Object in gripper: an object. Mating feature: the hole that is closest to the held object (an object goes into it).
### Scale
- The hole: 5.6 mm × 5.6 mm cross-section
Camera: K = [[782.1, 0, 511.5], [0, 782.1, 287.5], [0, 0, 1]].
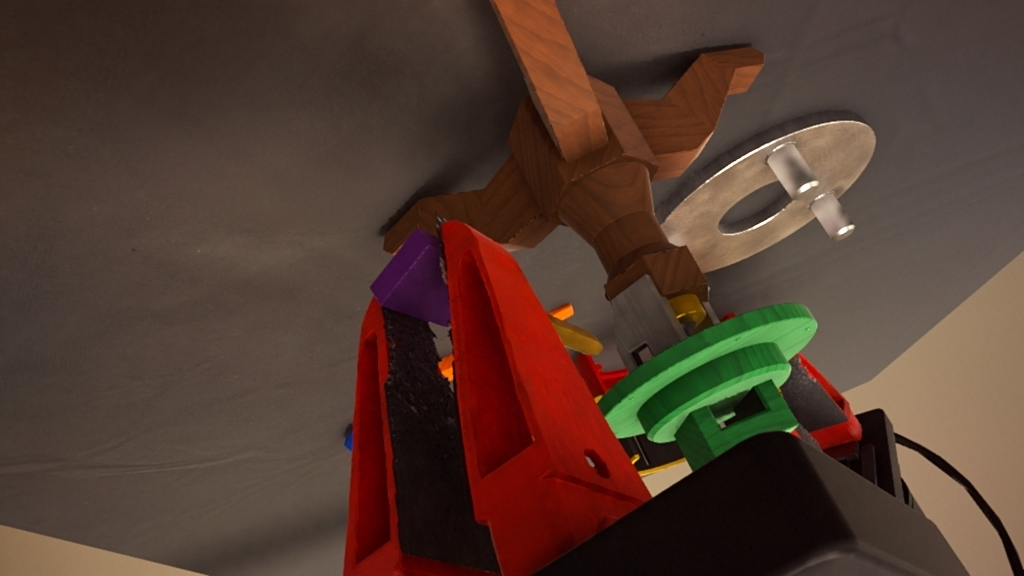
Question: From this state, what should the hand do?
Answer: Swing the object's back end 11° toward the bottom of the picture and 3° away from the viewer, pivoting on its leading end. Twist it 17° clockwise, as seen from its back end. Shift the object 2.4 mm toward the bottom of the picture and 0.5 mm away from the viewer. Then push it straight in.
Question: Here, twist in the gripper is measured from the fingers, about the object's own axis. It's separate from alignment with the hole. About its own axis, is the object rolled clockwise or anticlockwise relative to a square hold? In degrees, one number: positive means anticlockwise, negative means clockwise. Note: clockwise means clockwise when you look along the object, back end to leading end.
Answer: 12
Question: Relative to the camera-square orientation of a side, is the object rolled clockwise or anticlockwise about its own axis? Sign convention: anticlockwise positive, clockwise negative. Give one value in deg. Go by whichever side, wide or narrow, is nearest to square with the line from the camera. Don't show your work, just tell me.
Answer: -24
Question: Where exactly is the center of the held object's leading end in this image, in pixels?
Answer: [596, 346]
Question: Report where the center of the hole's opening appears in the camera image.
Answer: [641, 356]
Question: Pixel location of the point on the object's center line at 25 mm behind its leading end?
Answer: [542, 324]
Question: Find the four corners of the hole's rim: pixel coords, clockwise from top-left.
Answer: [629, 352], [644, 342], [653, 360], [638, 370]
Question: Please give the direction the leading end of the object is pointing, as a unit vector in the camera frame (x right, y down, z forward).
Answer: [0.60, 0.27, 0.75]
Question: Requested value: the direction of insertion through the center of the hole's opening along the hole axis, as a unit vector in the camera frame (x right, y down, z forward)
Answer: [0.66, 0.07, 0.75]
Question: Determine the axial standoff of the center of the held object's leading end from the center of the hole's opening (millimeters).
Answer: 23.6
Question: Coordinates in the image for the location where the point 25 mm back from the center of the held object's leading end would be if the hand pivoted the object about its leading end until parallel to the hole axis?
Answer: [537, 344]
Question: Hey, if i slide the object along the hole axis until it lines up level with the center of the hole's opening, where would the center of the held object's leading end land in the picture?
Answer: [643, 347]
